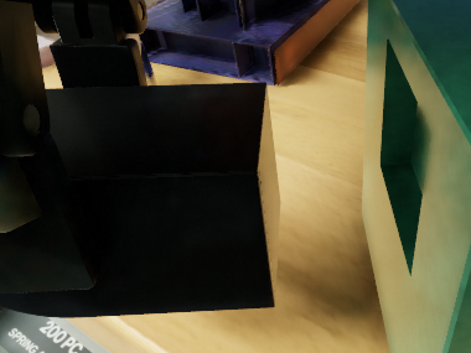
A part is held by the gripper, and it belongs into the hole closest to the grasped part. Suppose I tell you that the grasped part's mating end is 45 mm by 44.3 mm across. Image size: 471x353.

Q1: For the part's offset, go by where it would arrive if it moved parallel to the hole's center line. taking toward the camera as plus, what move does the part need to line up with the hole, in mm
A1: +6.3 mm
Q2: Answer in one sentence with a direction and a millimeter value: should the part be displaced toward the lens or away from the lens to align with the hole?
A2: It should be displaced 6.3 mm toward the lens.
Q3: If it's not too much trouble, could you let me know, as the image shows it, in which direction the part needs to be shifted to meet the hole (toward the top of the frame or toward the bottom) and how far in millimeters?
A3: Toward the top of the frame, 7.1 mm
